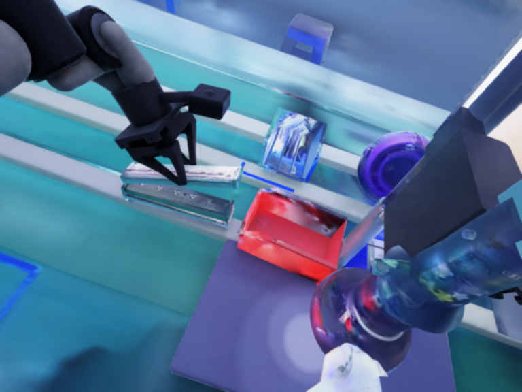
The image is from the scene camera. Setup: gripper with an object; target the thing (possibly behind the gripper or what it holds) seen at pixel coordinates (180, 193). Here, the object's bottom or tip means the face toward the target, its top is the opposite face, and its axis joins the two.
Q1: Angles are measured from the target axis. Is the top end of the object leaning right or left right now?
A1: Left
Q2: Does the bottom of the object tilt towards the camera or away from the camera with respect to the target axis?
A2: Towards
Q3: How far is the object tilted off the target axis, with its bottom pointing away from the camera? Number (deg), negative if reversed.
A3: -15
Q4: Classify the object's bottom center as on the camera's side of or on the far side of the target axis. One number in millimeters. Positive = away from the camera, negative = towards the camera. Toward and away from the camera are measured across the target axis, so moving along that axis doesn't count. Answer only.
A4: -11.5
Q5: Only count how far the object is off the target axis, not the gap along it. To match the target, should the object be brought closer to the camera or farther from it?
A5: Farther
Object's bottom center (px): (182, 178)
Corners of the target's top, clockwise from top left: (136, 173), (230, 200), (225, 215), (127, 186)
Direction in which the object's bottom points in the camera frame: [0.10, 0.75, 0.65]
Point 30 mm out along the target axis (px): (180, 182)
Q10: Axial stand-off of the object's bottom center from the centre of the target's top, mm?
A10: Can't tell exactly at this size: about 11 to 63 mm. A closer look would help.
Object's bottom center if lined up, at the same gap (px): (179, 172)
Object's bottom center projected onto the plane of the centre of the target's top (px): (183, 199)
